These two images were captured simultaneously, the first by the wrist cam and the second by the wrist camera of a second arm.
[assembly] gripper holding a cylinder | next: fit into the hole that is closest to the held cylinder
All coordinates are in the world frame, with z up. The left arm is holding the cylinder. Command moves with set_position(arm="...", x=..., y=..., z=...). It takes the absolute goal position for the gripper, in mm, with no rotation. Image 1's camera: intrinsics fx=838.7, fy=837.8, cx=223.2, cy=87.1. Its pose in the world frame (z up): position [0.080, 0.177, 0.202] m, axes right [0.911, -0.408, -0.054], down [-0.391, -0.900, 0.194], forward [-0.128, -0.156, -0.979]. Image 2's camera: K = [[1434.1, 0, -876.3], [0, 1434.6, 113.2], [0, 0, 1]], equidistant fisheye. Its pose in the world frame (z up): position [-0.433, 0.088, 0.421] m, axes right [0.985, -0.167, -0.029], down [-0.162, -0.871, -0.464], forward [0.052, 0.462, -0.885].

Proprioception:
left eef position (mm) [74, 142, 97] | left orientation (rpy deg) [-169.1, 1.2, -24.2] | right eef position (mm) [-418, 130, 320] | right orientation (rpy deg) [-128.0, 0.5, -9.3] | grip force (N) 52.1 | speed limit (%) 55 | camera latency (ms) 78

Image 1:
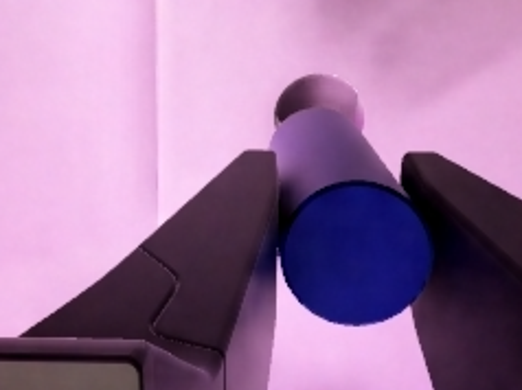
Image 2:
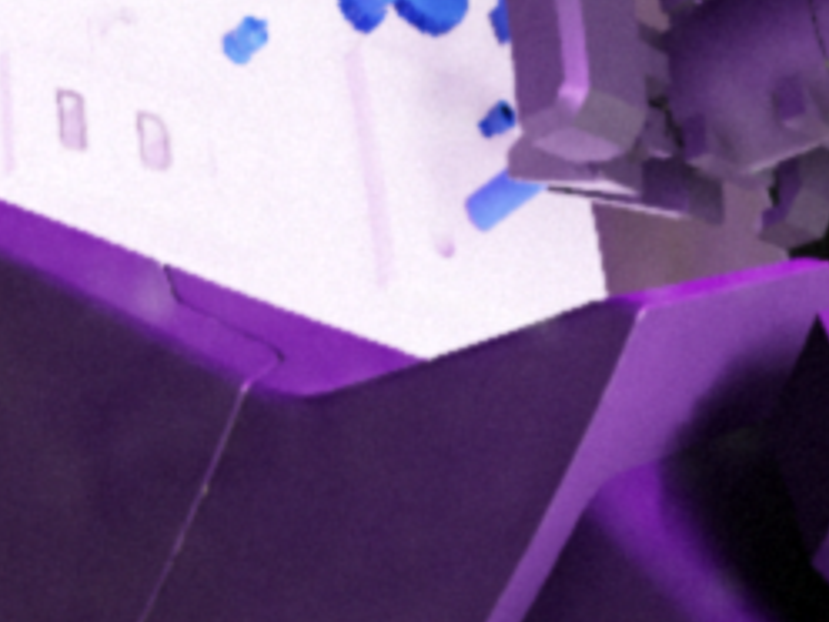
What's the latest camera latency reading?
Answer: 78 ms

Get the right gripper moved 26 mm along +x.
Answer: set_position(arm="right", x=-392, y=130, z=320)
